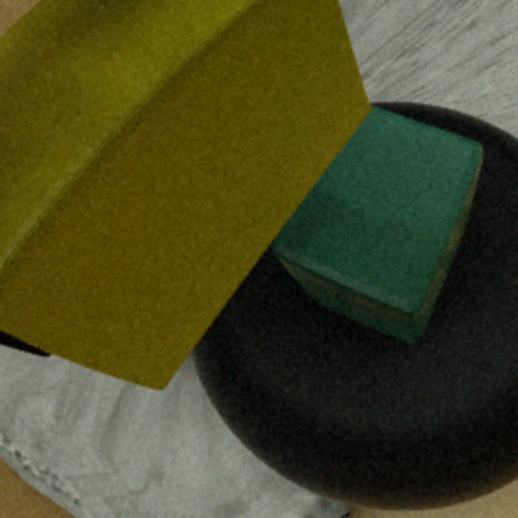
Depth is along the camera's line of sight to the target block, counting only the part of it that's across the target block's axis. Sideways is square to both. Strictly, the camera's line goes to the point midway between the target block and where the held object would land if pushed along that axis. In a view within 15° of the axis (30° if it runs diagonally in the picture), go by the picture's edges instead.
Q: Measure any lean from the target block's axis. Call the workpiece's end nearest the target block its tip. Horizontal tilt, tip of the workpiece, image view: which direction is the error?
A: Right
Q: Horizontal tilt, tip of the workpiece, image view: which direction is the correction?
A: Left
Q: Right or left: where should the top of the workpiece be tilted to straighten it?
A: right
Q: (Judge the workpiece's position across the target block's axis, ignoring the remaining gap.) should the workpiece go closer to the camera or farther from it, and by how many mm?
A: farther from the camera, 5.1 mm
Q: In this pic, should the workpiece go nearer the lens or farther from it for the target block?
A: Farther
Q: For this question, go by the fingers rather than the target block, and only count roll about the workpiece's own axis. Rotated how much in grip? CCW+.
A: -7.9°
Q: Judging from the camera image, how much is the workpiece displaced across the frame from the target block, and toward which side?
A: 25.1 mm toward the left
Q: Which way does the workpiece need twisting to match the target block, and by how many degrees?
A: Counterclockwise, 6.8°
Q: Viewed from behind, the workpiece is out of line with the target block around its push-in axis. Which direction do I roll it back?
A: Counterclockwise
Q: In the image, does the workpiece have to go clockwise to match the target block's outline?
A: No.
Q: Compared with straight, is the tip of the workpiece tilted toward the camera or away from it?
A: The tip is tilted 5.9° toward the camera.
